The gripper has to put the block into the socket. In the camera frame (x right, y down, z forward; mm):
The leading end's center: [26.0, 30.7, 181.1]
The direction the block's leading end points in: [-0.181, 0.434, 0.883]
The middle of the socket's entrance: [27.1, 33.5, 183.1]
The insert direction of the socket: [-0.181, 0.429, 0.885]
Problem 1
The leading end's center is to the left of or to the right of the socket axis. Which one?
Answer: Left
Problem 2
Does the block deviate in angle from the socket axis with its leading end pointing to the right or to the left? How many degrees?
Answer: 0 deg
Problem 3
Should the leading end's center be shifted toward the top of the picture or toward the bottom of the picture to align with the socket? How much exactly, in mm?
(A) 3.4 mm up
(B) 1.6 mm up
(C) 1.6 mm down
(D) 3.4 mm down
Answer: C
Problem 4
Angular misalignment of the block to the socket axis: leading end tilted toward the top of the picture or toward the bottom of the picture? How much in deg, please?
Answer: 0 deg
